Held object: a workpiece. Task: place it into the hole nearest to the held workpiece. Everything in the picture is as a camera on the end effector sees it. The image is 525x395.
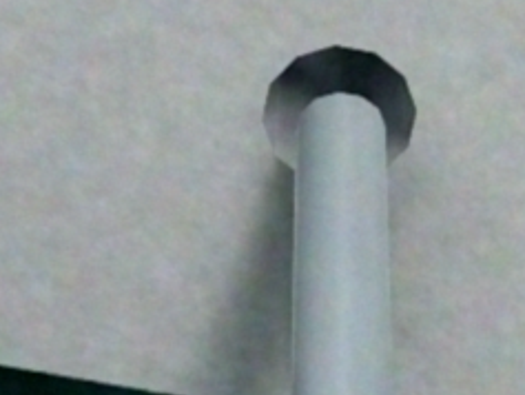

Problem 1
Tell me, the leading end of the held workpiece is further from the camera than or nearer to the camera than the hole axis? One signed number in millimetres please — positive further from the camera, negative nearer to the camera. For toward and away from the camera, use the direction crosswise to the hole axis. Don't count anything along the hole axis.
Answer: +0.1

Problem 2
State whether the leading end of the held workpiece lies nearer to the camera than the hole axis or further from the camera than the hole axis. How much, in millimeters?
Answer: 0.1 mm further

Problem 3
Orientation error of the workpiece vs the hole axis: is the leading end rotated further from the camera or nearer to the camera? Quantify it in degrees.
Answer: 11° nearer
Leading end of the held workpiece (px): (340,128)
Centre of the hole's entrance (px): (339,115)
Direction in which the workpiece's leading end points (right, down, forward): [0.04, -0.69, 0.73]
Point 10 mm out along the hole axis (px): (340,175)
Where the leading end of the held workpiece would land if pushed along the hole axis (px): (340,116)
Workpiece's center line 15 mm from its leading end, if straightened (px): (342,222)
